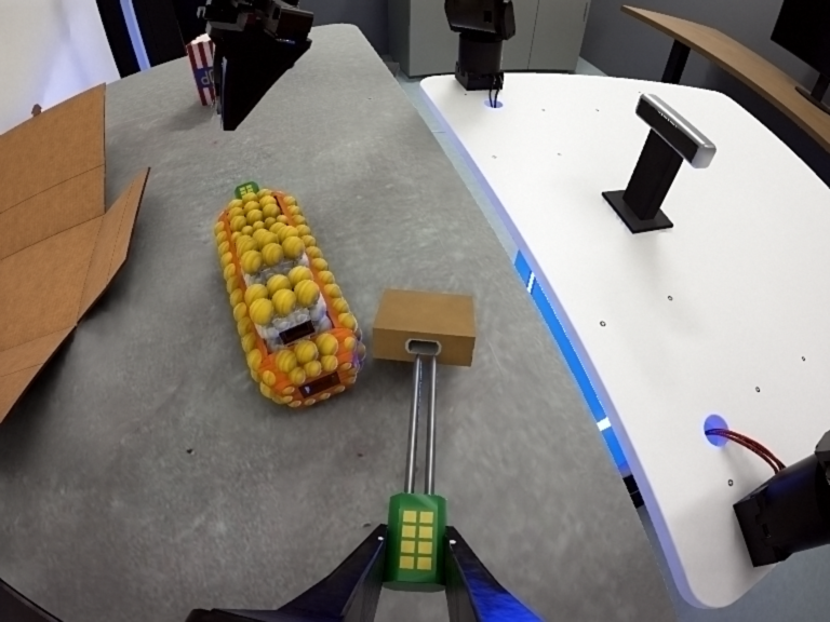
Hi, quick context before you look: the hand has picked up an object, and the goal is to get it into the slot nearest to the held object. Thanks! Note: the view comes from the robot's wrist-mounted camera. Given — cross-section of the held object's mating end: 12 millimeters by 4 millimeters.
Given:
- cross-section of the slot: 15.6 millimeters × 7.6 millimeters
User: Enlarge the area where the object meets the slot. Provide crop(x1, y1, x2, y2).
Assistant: crop(350, 300, 460, 410)
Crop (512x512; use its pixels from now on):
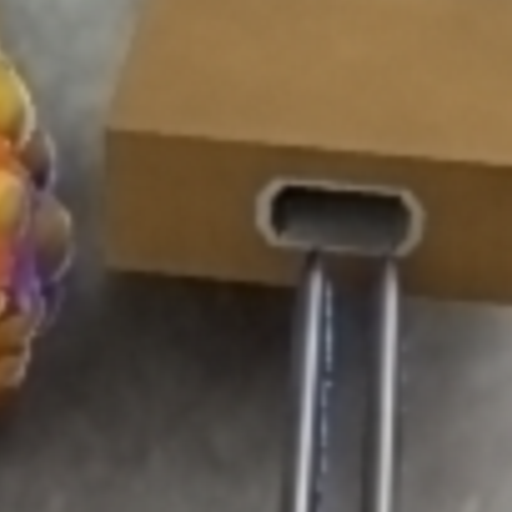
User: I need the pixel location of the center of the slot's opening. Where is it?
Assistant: [339, 218]
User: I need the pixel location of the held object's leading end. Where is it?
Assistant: [352, 254]
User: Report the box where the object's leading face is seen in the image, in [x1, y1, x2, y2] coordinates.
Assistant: [306, 244, 398, 263]
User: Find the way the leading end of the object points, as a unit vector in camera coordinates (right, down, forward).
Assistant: [0.05, -0.63, 0.78]
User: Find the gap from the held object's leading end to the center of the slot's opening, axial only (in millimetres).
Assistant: 1.3
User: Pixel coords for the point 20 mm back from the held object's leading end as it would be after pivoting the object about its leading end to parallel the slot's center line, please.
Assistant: [340, 364]
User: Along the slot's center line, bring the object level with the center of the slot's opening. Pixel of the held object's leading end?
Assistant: [352, 247]
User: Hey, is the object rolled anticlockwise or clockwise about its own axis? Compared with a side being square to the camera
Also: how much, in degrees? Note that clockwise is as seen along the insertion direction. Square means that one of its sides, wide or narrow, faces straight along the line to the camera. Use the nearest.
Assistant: 1° clockwise
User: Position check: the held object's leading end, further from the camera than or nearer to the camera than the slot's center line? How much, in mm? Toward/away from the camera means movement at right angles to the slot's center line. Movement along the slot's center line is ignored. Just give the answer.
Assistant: 3.8 mm further
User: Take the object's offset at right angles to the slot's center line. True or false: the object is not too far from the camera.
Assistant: False
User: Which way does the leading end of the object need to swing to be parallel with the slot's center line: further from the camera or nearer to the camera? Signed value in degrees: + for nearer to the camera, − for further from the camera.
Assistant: -10
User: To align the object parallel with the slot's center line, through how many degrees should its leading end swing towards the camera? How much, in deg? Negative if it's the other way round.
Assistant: -10
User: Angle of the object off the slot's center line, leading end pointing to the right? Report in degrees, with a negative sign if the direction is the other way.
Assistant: -3
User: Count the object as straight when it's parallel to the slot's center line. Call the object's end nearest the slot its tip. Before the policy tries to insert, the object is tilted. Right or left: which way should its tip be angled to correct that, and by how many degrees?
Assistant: Right, 3 degrees
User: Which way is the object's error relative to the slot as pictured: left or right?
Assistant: Right
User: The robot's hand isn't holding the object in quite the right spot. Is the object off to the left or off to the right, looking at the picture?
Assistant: It's off to the right.
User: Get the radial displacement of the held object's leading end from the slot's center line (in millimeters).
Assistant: 4.2
